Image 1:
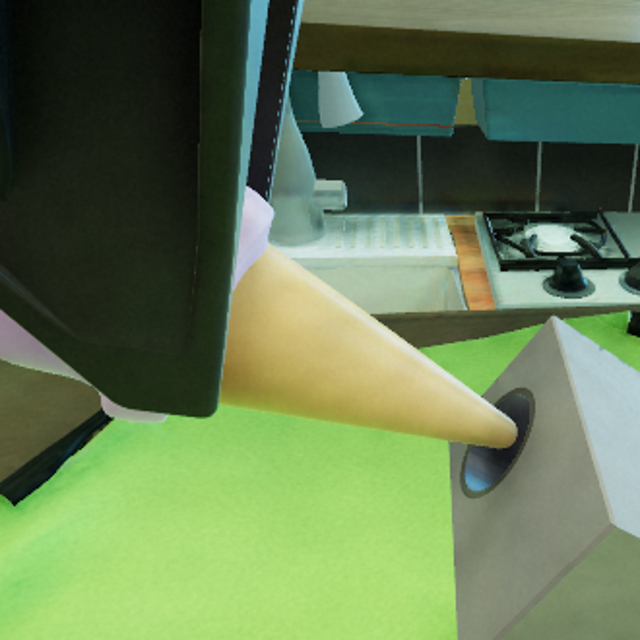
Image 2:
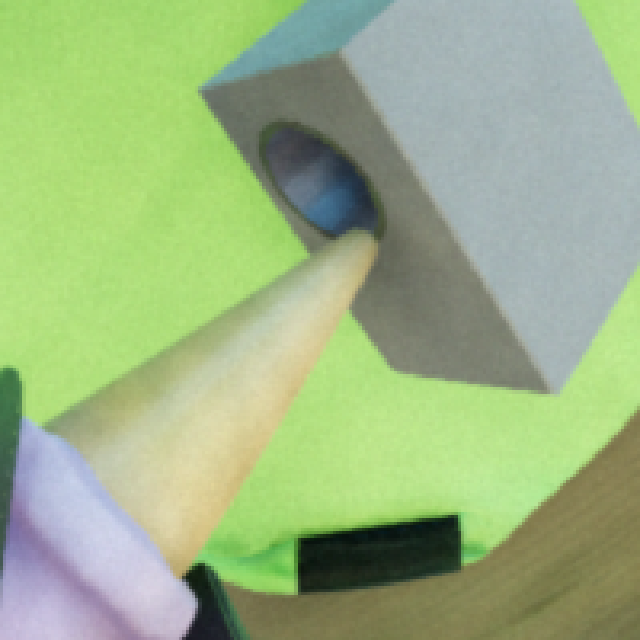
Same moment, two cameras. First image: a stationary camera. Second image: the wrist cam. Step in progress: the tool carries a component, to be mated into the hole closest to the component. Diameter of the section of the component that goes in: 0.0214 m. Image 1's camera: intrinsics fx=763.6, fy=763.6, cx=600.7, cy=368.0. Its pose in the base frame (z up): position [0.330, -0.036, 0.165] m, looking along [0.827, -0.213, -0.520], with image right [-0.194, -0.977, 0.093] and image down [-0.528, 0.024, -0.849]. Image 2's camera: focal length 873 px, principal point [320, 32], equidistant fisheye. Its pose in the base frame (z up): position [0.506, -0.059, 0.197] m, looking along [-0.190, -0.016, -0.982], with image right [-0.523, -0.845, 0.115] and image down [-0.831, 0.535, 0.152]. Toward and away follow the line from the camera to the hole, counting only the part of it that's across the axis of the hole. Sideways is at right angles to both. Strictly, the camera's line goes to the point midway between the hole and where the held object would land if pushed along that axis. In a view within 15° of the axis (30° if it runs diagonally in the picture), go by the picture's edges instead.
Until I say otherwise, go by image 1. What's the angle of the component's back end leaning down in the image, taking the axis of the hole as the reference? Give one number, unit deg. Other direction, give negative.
5
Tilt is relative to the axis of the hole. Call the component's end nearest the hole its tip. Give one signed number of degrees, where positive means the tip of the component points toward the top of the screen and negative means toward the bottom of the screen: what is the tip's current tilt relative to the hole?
5
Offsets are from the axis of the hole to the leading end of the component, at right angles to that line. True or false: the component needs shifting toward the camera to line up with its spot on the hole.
False
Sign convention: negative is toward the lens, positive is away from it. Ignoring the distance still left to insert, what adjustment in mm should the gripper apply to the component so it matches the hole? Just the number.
11.2
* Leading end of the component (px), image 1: [514, 438]
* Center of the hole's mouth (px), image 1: [496, 441]
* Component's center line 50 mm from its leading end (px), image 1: [261, 331]
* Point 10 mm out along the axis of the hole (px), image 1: [457, 420]
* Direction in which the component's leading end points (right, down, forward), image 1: [0.79, 0.39, 0.48]
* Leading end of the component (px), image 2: [370, 235]
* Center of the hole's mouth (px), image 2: [320, 186]
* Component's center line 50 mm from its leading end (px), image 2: [137, 471]
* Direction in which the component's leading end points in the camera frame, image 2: [0.65, -0.57, 0.51]
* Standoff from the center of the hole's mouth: 2.0 mm
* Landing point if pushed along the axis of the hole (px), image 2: [377, 227]
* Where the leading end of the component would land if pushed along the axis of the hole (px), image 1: [523, 442]
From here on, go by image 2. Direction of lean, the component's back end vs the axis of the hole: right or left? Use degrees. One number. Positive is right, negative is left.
0
